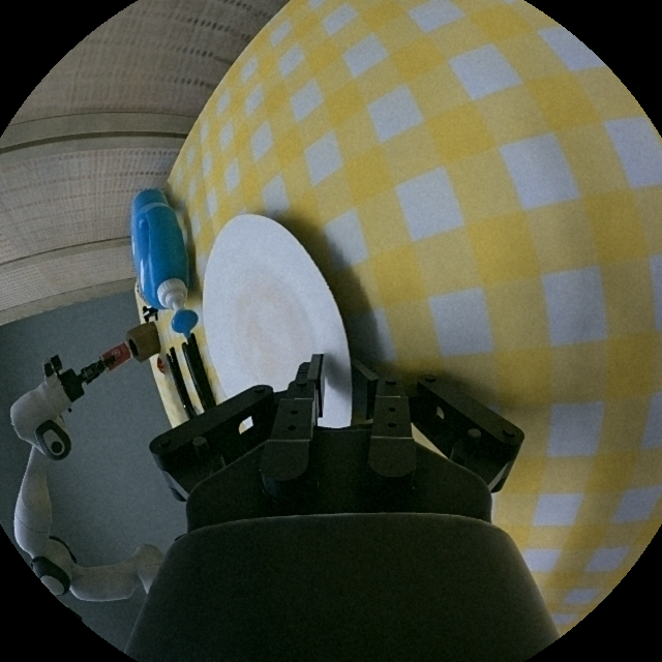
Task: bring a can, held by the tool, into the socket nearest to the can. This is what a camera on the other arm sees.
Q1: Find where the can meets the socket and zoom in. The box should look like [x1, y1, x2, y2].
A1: [80, 290, 190, 400]
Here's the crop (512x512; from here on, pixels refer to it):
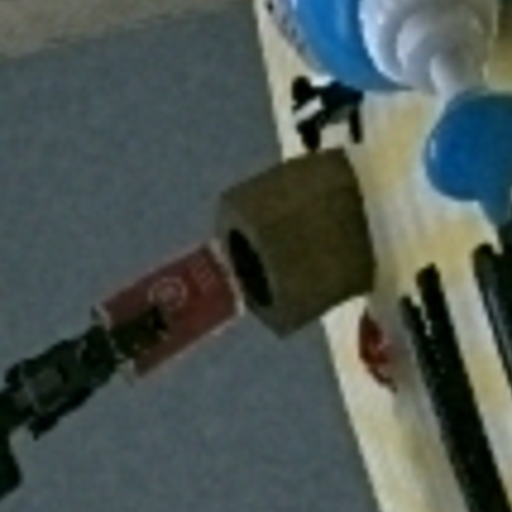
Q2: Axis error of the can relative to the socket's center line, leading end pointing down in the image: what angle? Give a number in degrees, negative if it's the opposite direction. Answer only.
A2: -1
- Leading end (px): (222, 278)
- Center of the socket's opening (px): (249, 268)
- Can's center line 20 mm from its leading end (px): (197, 294)
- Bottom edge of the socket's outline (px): (268, 308)
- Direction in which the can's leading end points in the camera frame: [0.39, -0.41, 0.82]
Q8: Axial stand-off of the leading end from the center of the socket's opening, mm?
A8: Hard to tell from this far: about 0 to 42 mm. A closer look would settle it.
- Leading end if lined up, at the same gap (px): (230, 279)
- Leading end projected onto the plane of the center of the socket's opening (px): (241, 268)
